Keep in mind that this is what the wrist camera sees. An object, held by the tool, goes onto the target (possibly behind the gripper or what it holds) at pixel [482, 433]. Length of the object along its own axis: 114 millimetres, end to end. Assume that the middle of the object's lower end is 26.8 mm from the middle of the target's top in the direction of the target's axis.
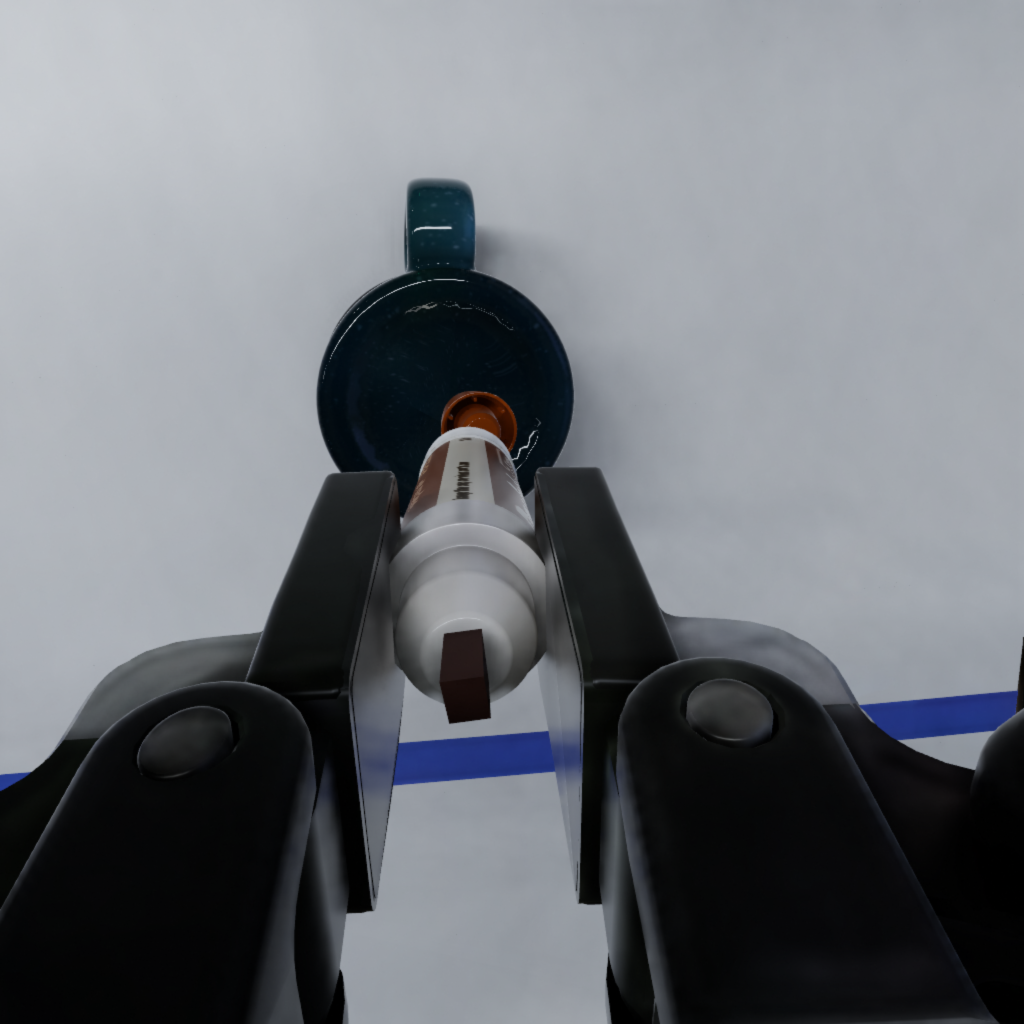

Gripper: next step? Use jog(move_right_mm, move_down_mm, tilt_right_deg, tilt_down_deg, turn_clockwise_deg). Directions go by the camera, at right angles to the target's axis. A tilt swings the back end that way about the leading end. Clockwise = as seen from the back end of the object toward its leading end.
jog(5.8, -4.3, 6, 2, 0)

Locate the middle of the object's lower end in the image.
(468, 471)

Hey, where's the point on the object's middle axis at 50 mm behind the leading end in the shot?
(468, 521)

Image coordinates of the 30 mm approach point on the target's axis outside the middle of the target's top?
(499, 452)

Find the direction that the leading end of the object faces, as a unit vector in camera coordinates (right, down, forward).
[-0.05, -0.19, 0.98]

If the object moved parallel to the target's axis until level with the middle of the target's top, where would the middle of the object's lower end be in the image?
(456, 452)
